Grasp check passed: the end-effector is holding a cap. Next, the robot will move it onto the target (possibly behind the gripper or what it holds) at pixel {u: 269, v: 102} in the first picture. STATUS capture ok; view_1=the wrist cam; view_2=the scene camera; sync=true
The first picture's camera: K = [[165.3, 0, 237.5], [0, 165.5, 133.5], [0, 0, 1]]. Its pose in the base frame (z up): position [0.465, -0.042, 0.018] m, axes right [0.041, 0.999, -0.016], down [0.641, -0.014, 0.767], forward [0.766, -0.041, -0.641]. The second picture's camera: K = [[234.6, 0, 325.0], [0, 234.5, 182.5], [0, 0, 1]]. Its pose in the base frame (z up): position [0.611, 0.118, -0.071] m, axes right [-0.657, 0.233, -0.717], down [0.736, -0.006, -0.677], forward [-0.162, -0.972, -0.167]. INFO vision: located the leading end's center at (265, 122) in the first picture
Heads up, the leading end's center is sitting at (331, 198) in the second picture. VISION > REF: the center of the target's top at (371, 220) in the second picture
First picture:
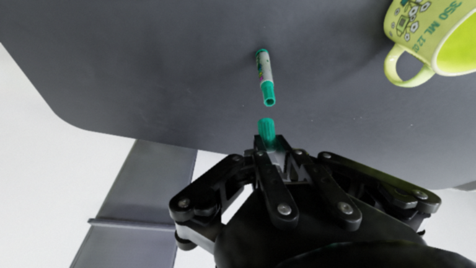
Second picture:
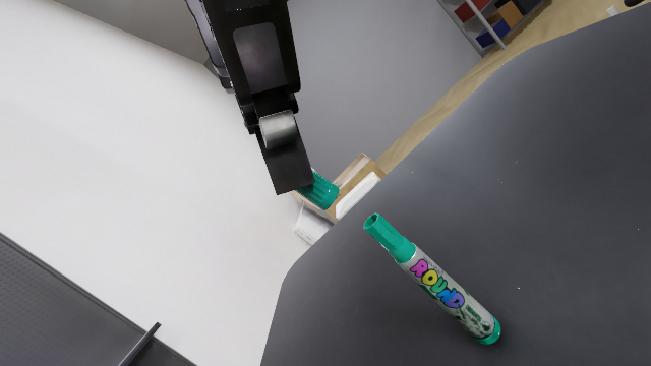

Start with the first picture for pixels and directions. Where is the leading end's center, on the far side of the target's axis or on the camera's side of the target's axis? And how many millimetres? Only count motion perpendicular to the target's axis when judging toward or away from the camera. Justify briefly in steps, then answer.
The first picture: leading end at (265, 122), target at (269, 102)
The second picture: leading end at (331, 198), target at (371, 220)
Let g be the gap along the axis, d the offset away from the first picture's camera, and s the offset to the right in the first picture
s ≈ -7.8 mm
In the first picture it looks 19.9 mm out along the axis: 0.65 g + 0.76 d + 0.02 s = 19.9
In the second picture it looks 26.1 mm out along the axis: 0.92 g - 0.15 d - 0.37 s = 26.1
Solving: g = 25.9 mm, d = 4.2 mm
=> 4.2 mm to the far side
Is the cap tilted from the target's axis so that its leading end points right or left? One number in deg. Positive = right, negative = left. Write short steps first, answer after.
Leading end at (265, 122)
30 mm back along its center line: (268, 148)
If it were straight, that would be at (268, 145)
The difference has a component of 0.0 px left
At about 1.07 px/mm, that's 0.0 / 1.07 = 0.0 mm
Its rear end leans asin(0.0 / 30) = 0° that way
=> 0
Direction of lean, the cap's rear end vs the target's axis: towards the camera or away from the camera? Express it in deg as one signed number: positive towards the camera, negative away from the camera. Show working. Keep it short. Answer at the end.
Leading end at (265, 122)
30 mm back along its center line: (268, 148)
If it were straight, that would be at (268, 145)
The difference has a component of 2.8 px away from the camera
At about 0.61 px/mm, that's 2.8 / 0.61 = 4.6 mm
Its rear end leans asin(4.6 / 30) = 9° that way, so its leading end points towards the camera
=> -9
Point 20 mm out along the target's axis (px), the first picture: (271, 114)
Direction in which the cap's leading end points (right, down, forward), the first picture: [-0.02, -0.85, 0.52]
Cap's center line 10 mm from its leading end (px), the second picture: (317, 189)
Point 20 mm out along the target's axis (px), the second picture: (347, 198)
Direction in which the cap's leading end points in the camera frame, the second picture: [0.80, 0.56, 0.22]
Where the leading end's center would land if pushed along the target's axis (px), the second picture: (360, 226)
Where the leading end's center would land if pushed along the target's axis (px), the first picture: (263, 106)
